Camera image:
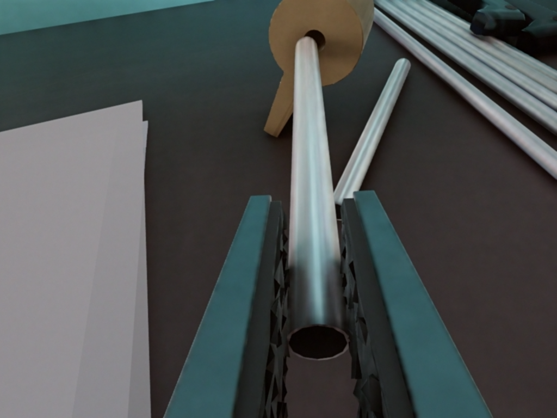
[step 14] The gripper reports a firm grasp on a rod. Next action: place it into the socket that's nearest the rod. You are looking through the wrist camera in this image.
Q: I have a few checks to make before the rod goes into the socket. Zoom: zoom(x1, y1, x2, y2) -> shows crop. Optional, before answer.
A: zoom(260, 0, 360, 100)
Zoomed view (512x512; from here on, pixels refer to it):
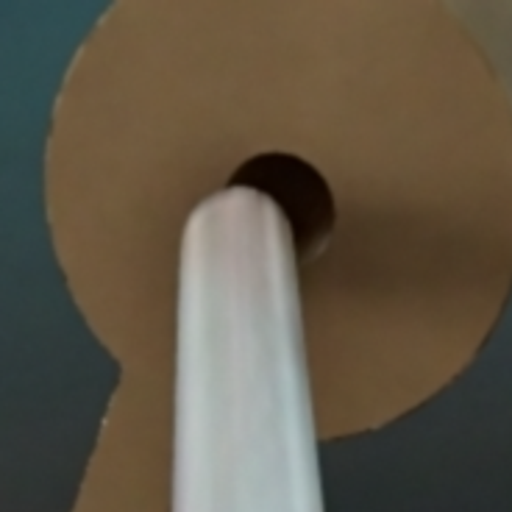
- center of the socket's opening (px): (277, 212)
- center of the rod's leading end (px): (236, 245)
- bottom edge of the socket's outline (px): (274, 270)
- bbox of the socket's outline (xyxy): [221, 151, 335, 270]
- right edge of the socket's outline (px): (335, 219)
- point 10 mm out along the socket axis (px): (254, 250)
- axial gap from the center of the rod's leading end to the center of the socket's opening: 7 mm
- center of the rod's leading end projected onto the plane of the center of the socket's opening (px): (253, 218)
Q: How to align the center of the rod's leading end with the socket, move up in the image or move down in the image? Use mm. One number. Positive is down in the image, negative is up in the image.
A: -1
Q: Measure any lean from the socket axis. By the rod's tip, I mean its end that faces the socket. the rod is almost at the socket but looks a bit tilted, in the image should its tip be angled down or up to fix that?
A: its tip should be angled up.
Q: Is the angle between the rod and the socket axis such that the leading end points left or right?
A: left
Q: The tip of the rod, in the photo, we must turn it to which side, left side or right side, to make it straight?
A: right
